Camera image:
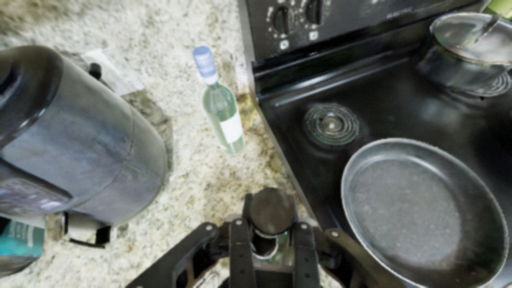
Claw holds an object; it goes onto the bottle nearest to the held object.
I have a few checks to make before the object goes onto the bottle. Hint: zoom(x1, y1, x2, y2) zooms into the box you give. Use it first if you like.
zoom(190, 160, 310, 280)
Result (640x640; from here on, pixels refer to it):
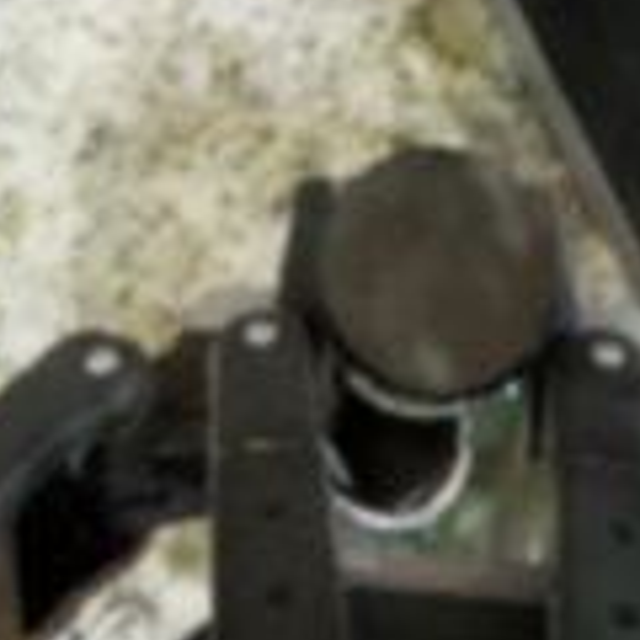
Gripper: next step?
Tilt the object's back end 3° left, pivoting on its lower end. Shift the object 0.007 m left and 0.015 m down in the image. Then slide it straight on.
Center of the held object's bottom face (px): (423, 306)
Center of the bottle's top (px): (383, 424)
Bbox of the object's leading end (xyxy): [323, 205, 524, 416]
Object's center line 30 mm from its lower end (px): (435, 272)
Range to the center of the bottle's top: 19.8 cm
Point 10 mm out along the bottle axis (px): (380, 420)
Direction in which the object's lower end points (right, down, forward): [0.01, 0.47, 0.88]
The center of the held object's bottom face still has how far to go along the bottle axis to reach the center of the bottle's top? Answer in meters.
Can't tell exactly when looking along the axis: about 0.023 to 0.044 m. A side view would settle it.
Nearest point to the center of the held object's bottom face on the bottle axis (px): (375, 411)
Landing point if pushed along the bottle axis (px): (424, 332)
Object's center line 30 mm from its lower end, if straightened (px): (421, 267)
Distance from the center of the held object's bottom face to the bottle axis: 0.016 m
